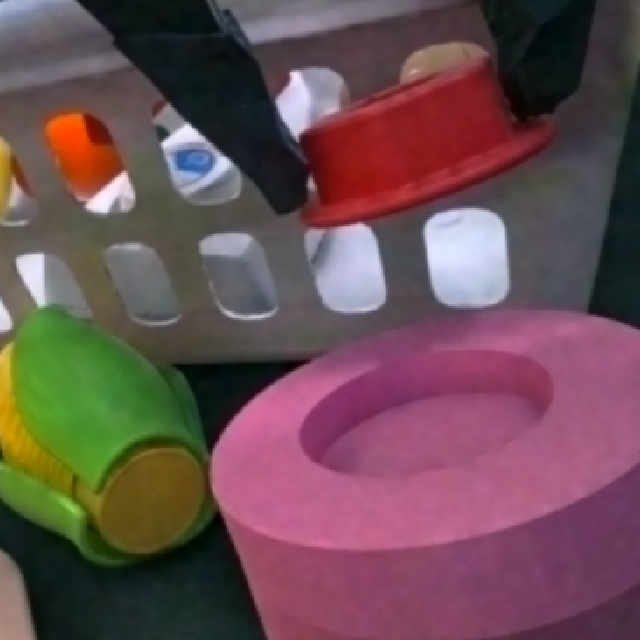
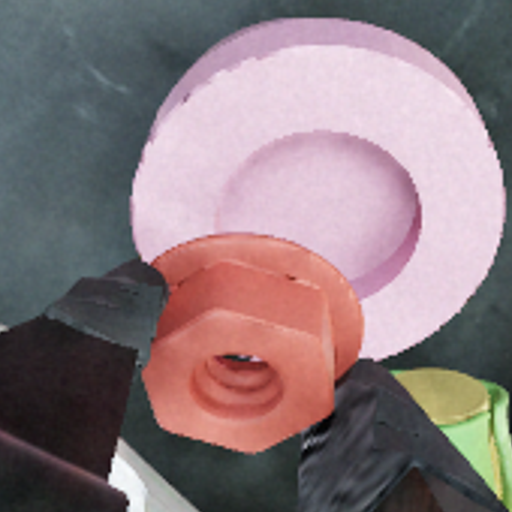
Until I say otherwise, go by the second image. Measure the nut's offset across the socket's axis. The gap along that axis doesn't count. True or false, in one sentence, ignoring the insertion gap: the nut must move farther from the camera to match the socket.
True, it must move farther from the camera.

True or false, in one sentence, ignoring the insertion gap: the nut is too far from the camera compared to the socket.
False, it is not too far from the camera.

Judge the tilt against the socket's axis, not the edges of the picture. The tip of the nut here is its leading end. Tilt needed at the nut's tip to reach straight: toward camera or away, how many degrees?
Away, 4.8°

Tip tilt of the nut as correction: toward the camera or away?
As correction, the tip should be tilted 4.8° away from the camera.

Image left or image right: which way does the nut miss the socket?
Image left

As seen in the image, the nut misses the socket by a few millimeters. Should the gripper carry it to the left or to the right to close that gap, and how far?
To the right, 11.2 mm
